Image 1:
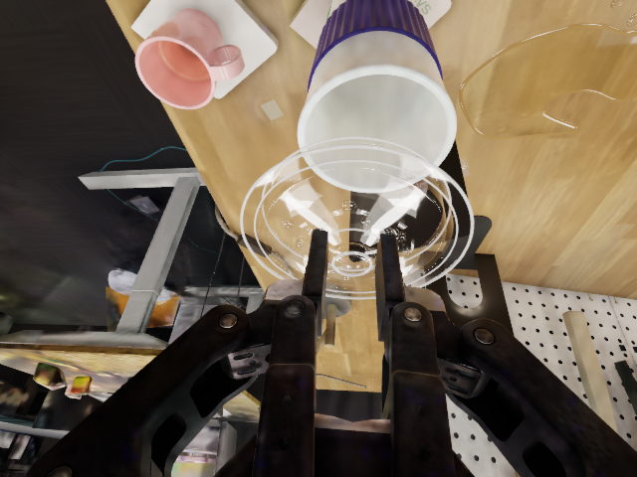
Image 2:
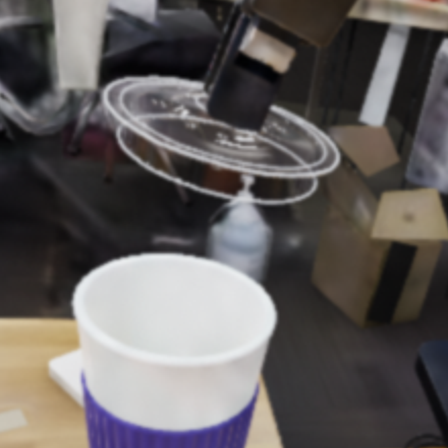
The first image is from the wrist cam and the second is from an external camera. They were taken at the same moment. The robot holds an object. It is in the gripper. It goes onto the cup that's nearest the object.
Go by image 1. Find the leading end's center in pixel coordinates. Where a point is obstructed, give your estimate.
[353, 215]
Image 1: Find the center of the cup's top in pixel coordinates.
[374, 141]
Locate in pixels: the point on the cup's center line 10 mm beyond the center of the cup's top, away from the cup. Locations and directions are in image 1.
[374, 153]
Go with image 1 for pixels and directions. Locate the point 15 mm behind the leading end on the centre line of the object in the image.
[352, 241]
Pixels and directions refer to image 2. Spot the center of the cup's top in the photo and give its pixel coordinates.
[178, 302]
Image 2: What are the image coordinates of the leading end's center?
[221, 157]
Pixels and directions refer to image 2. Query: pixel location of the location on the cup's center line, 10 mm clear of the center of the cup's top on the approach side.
[180, 283]
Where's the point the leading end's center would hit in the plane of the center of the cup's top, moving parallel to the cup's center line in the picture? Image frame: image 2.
[207, 291]
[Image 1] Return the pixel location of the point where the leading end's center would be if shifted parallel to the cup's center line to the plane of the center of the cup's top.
[355, 121]
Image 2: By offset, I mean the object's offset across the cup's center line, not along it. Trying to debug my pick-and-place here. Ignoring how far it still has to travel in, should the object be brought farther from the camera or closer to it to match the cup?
Closer
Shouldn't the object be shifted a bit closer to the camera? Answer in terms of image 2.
Yes
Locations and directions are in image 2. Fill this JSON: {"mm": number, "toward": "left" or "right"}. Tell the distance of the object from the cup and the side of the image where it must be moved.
{"mm": 12.6, "toward": "left"}
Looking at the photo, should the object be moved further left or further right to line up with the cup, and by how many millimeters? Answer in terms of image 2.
Further left, 12.6 mm
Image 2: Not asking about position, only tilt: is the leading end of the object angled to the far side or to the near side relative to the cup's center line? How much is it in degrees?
1 deg to the near side
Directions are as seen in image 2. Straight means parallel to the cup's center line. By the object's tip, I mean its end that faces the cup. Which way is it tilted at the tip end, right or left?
left
